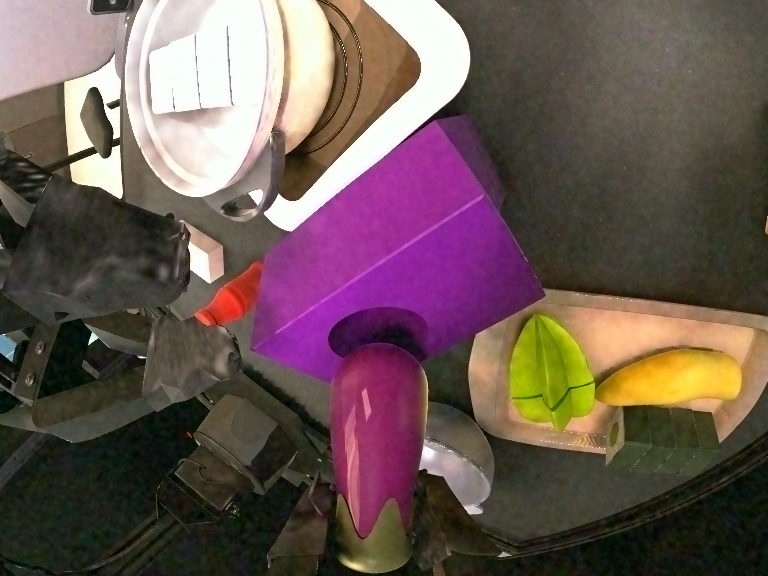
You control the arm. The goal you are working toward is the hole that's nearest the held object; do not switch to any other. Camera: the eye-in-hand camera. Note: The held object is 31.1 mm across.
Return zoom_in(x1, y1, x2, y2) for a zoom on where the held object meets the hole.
zoom_in(230, 136, 670, 576)
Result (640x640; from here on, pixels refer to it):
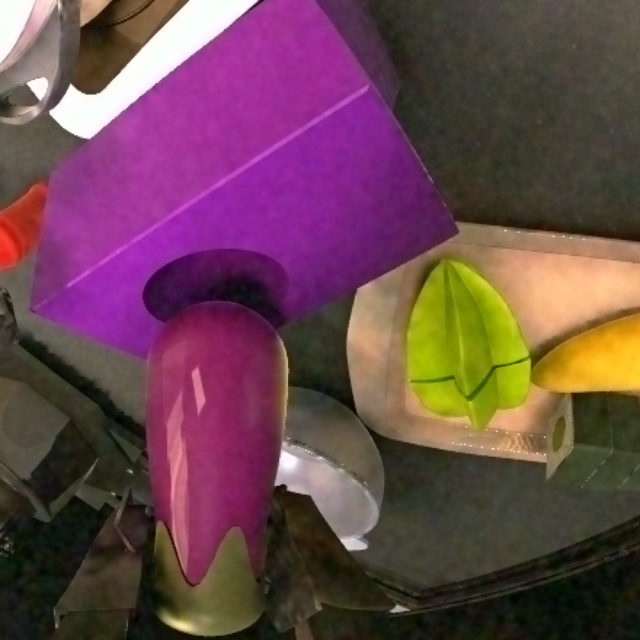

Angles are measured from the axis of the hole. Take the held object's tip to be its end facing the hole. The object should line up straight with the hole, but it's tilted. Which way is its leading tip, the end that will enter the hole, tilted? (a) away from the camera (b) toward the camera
b

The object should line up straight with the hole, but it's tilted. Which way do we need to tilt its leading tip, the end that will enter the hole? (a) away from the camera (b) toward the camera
a

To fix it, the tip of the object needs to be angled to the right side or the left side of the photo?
It needs to be angled to the left side.

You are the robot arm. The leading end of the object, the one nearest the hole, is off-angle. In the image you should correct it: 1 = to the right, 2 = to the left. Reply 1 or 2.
2

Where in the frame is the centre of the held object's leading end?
[220, 304]

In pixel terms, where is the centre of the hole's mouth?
[216, 294]

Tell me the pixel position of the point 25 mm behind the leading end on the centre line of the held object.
[215, 412]

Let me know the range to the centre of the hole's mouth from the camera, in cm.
11.5 cm

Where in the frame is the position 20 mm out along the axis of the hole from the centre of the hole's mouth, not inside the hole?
[227, 372]

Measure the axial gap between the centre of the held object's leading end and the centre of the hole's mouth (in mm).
2.7

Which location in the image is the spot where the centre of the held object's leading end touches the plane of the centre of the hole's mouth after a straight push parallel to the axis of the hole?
[218, 294]
